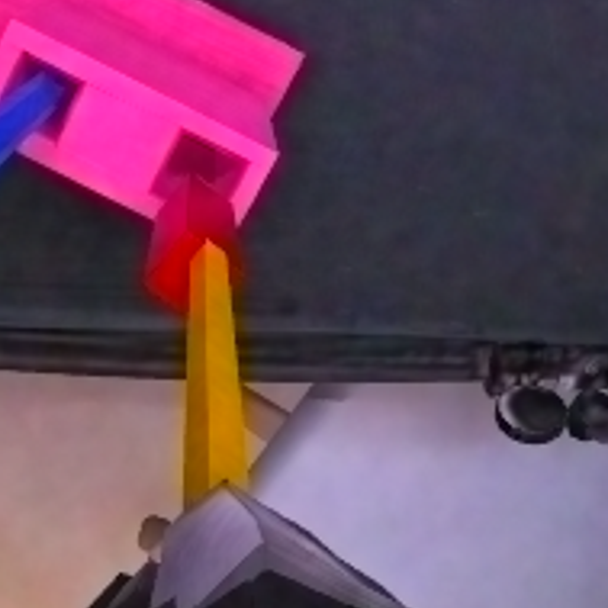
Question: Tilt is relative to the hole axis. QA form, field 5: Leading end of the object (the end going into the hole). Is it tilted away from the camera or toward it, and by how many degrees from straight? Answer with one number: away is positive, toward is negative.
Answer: 3°
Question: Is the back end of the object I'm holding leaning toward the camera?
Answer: Yes.
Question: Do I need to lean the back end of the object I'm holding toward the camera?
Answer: No.
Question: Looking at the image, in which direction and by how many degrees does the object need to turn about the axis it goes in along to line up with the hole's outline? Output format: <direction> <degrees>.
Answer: counterclockwise 11
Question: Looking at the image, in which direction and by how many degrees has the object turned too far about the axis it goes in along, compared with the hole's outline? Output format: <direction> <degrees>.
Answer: clockwise 11
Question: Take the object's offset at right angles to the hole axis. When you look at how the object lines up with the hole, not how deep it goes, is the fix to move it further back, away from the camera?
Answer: No
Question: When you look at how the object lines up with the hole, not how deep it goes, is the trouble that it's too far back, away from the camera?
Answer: Yes
